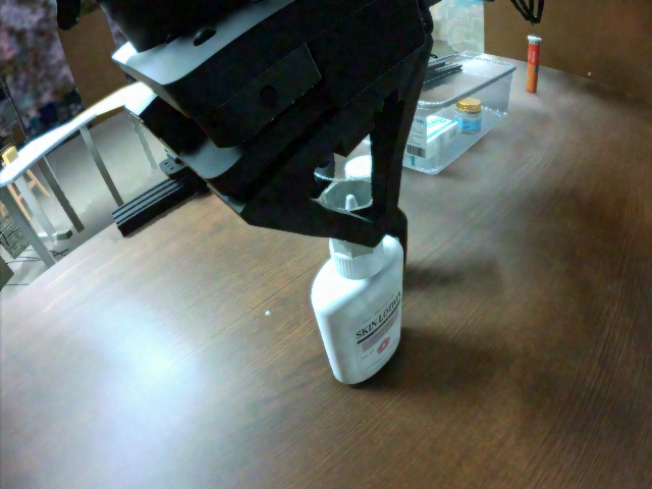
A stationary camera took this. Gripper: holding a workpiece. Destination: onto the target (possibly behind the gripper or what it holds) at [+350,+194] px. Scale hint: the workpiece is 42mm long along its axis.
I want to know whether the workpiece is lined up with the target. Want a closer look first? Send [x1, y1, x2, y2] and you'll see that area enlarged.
[280, 120, 390, 230]
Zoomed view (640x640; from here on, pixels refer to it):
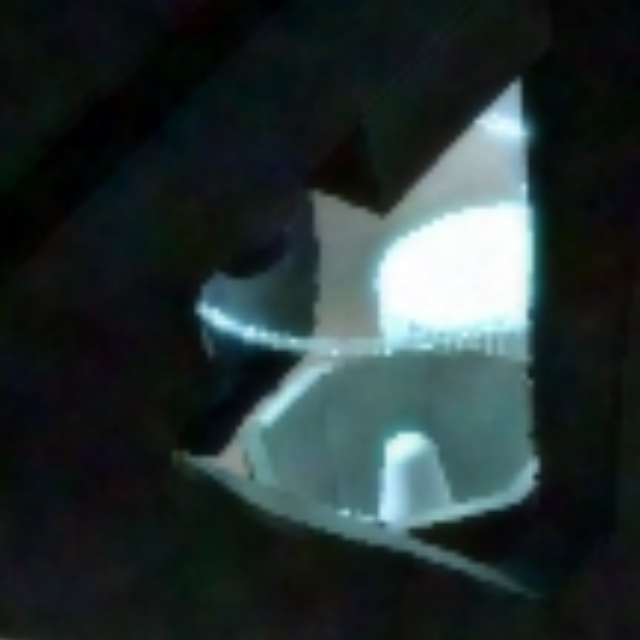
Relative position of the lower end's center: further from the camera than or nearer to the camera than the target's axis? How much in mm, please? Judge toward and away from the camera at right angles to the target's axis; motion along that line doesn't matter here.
0 mm
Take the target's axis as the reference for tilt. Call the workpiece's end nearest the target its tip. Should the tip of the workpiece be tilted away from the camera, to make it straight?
No
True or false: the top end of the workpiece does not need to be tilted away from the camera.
False
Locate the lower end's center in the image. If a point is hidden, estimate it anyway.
(384, 223)
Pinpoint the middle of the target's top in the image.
(407, 430)
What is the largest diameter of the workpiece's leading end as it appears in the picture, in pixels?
447 px
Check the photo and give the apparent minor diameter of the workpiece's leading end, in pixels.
237 px
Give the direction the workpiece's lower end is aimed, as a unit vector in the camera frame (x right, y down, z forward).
[0.15, 0.68, 0.72]
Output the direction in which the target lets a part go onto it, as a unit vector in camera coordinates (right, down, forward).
[0.15, 0.74, 0.66]
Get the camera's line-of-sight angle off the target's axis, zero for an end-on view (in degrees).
57 degrees
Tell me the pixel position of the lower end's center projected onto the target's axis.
(379, 220)
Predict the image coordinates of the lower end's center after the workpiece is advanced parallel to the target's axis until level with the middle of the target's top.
(411, 433)
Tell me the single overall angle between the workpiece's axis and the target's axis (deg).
5 degrees
